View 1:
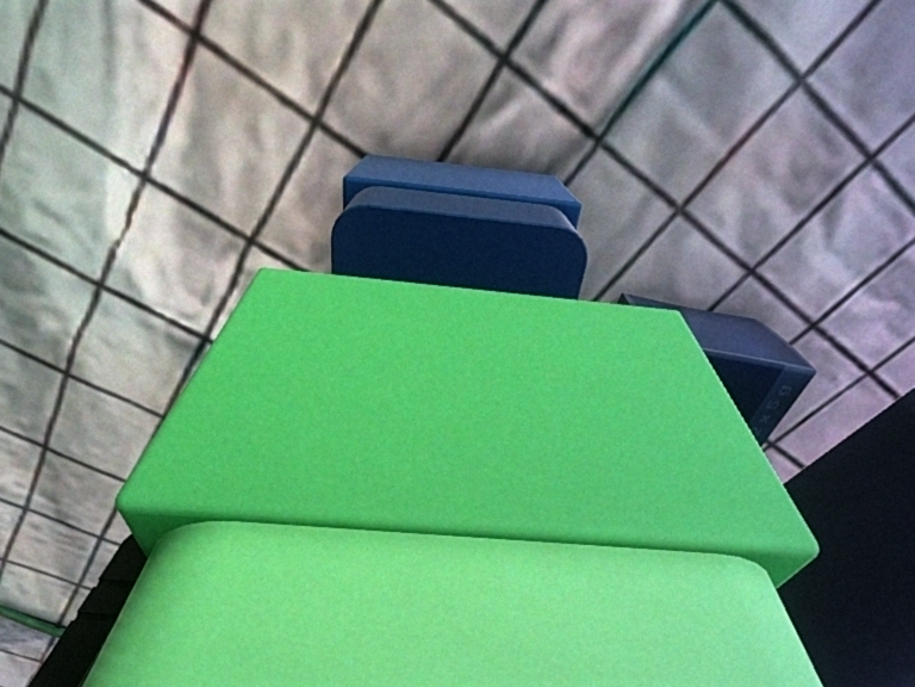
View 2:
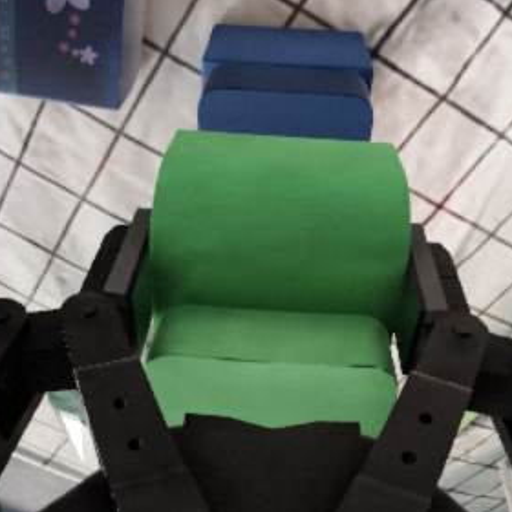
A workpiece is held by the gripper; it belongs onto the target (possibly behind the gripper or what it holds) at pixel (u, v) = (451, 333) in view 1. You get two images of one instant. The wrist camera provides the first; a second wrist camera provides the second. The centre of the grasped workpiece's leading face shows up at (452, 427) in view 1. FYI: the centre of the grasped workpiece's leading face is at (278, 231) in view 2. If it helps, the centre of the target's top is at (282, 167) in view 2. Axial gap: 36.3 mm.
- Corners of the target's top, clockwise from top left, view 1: (328, 198), (598, 229), (544, 434), (332, 416)
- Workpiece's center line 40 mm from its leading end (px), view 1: (447, 679)
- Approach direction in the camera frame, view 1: [0.00, -0.50, 0.87]
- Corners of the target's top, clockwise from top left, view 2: (196, 85), (378, 95), (356, 235), (198, 227)
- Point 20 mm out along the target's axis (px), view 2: (281, 201)
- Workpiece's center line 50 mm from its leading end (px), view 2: (273, 337)
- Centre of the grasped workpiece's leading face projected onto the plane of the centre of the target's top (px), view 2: (280, 166)
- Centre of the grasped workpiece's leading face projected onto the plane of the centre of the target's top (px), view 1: (453, 334)
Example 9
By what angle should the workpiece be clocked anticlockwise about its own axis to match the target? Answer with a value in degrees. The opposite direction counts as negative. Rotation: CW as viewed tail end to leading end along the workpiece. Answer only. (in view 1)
0
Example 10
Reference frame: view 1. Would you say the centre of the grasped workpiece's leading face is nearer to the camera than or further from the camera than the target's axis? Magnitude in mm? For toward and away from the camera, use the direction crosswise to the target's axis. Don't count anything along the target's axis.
0 mm
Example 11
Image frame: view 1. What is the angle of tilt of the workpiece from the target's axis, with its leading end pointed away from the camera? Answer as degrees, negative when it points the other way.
-10
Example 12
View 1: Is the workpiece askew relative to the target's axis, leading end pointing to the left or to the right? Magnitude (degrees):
0 degrees
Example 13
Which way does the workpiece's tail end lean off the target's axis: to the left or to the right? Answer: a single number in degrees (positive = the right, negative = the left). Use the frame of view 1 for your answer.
0
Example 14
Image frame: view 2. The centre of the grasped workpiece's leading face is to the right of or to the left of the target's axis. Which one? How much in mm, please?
0 mm
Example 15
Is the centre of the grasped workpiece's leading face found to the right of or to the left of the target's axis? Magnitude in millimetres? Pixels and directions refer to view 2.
0 mm
